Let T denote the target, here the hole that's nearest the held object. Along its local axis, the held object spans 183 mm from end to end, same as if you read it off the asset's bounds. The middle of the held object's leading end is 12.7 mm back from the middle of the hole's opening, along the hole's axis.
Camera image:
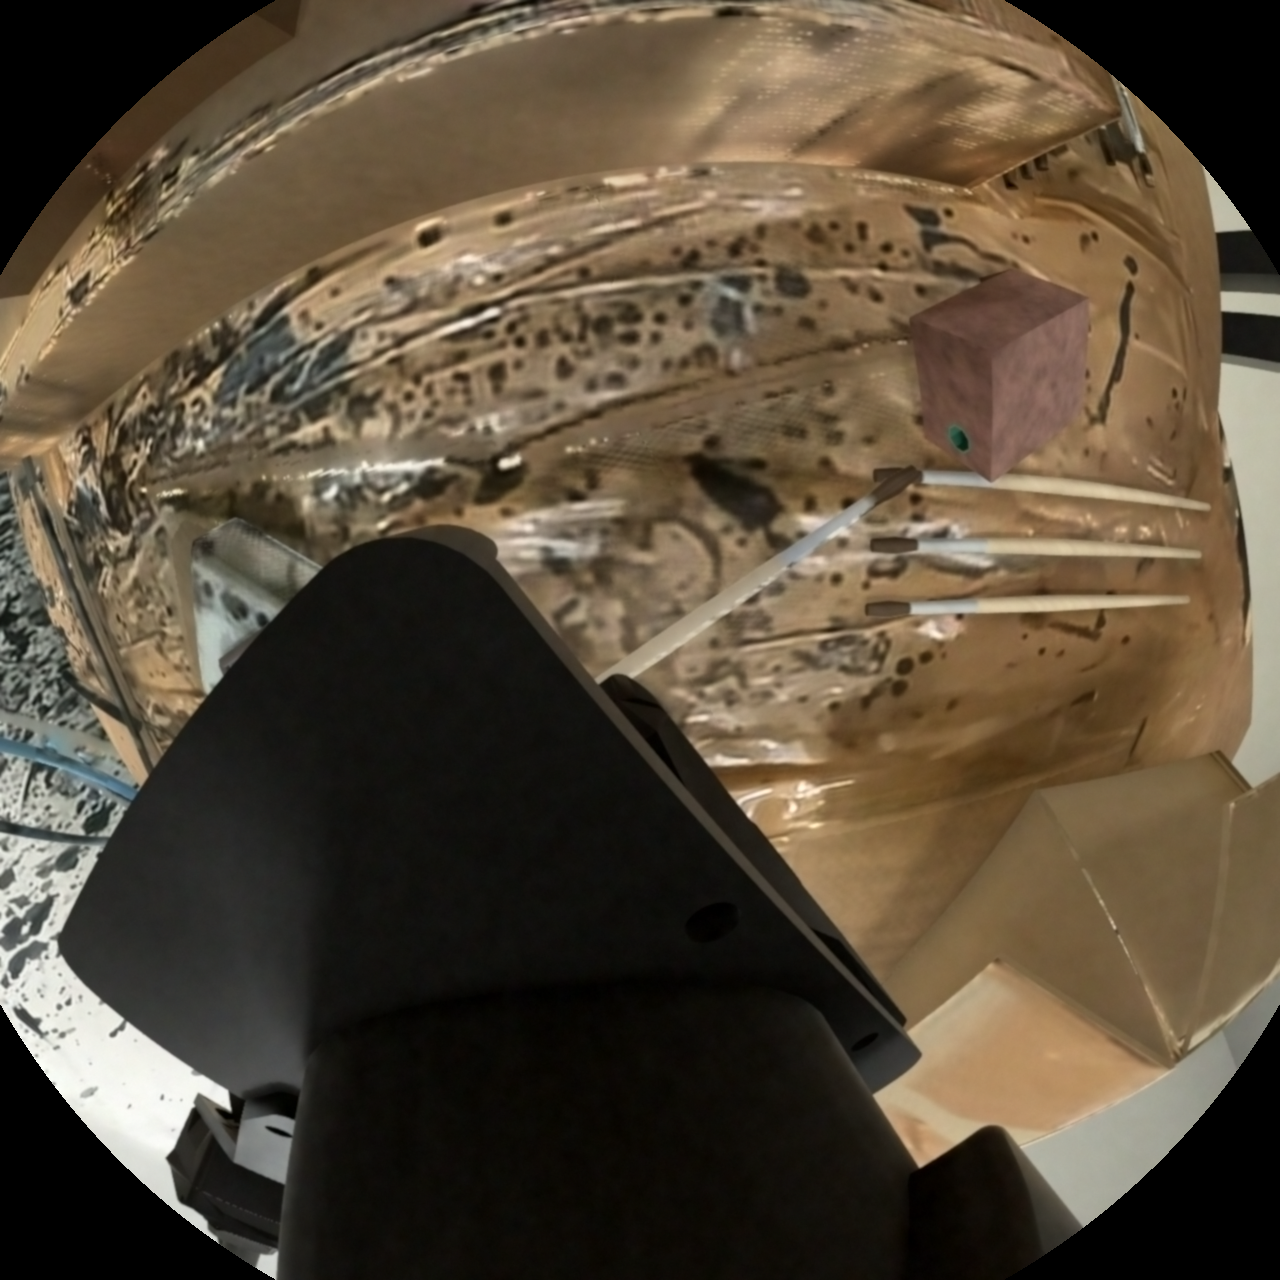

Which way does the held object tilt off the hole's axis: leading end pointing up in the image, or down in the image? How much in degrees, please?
Up, 1°

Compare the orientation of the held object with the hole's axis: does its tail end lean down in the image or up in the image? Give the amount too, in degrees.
Down, 1°

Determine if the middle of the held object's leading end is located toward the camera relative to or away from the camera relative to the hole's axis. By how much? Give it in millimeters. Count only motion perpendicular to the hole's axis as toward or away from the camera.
Away, 8.9 mm

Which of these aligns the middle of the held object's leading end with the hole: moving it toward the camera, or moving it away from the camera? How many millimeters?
Toward, 8.9 mm

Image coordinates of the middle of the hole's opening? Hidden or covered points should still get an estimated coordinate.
(959, 439)

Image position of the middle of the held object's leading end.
(913, 471)

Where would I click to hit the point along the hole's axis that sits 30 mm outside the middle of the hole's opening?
(876, 494)

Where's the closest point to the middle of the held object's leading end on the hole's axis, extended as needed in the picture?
(926, 461)
